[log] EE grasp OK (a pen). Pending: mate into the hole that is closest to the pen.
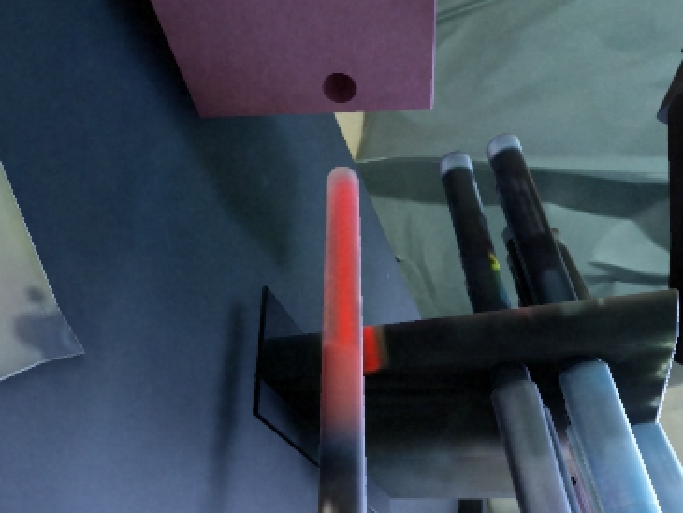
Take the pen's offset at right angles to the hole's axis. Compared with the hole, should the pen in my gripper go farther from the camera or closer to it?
It should go farther from the camera.

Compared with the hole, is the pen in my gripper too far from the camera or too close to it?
It's too close to the camera.

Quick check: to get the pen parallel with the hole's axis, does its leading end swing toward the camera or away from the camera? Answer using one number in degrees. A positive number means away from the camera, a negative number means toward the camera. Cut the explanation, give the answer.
-1

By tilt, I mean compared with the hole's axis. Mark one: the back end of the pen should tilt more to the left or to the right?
left

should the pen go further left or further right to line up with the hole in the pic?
further left
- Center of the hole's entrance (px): (339, 88)
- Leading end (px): (342, 174)
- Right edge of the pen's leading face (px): (357, 175)
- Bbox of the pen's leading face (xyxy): [327, 163, 357, 185]
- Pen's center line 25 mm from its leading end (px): (342, 259)
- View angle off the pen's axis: 47°
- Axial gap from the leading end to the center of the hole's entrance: 31.0 mm
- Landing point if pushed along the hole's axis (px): (351, 80)
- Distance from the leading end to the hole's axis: 4.0 mm
